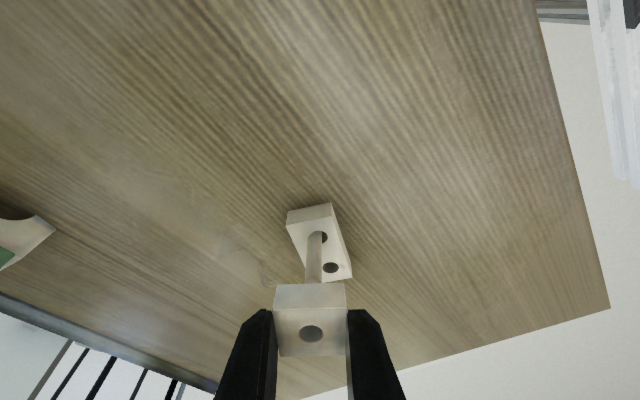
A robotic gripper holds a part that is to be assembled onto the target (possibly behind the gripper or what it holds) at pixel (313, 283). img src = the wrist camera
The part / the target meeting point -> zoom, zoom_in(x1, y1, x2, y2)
zoom_in(240, 250, 370, 380)
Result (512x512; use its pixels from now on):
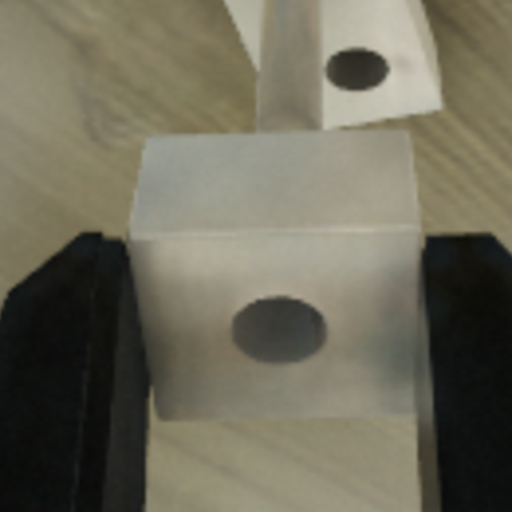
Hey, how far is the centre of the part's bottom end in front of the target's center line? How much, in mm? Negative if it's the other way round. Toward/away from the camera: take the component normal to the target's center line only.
+4.0
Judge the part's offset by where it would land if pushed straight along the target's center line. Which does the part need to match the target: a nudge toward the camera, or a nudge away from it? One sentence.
It needs a nudge away from the camera.
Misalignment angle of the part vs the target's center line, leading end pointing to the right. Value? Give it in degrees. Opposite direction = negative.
-0.3
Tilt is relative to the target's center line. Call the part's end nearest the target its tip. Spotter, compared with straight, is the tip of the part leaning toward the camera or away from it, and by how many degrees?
Away from the camera, 10.6°
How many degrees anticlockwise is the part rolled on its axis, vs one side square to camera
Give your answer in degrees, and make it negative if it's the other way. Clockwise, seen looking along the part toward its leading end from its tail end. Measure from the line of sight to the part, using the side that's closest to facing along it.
+3.9
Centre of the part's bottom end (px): (283, 222)
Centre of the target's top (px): (288, 131)
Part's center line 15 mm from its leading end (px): (280, 332)
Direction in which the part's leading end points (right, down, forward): [-0.01, -0.42, 0.91]
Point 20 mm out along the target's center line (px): (284, 270)
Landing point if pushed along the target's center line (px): (286, 112)
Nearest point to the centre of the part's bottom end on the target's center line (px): (285, 241)
